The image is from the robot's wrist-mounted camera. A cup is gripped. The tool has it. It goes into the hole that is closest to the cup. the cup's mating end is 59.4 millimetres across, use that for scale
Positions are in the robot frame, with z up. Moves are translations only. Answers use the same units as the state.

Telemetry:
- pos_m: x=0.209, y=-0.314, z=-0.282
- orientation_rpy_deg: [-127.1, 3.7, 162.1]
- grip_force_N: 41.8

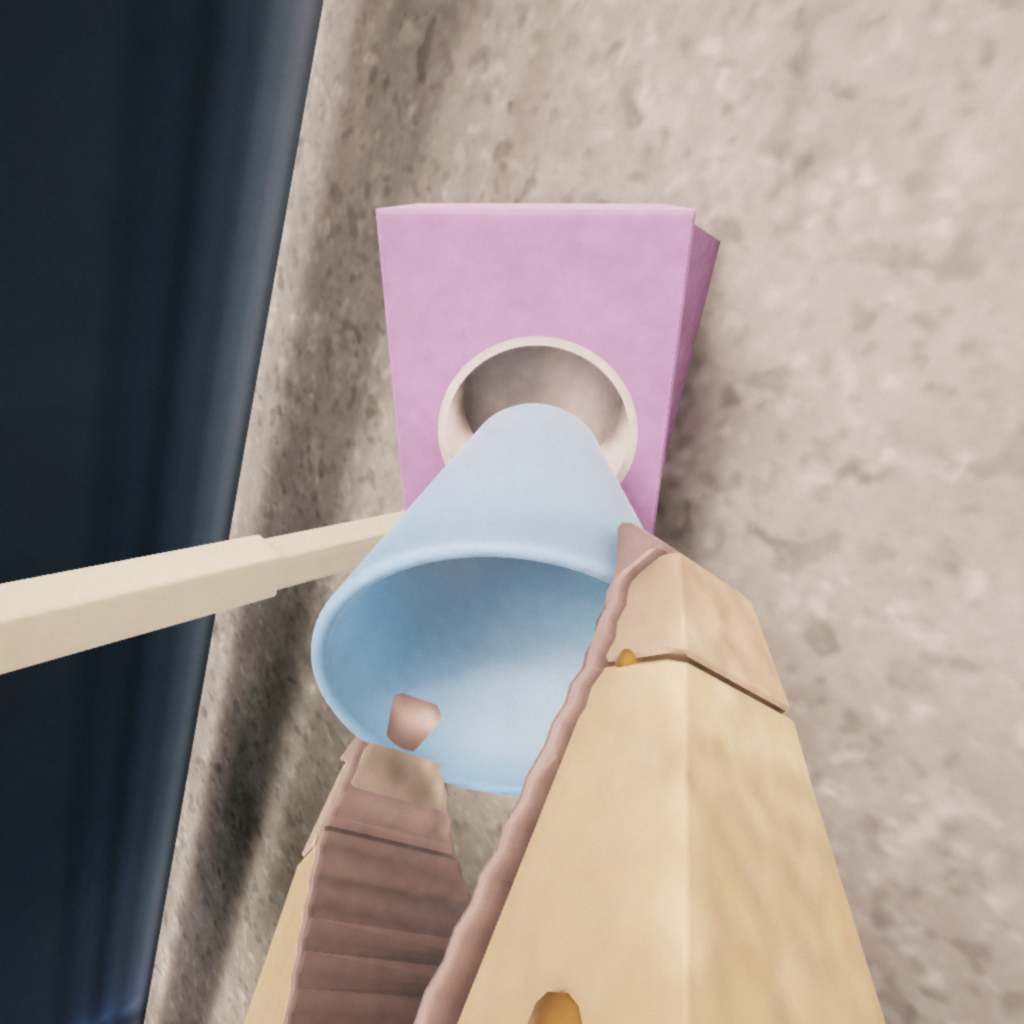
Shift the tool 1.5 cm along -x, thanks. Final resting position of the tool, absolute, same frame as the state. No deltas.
x=0.194, y=-0.314, z=-0.282
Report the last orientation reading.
[-127.1, 3.7, 162.1]
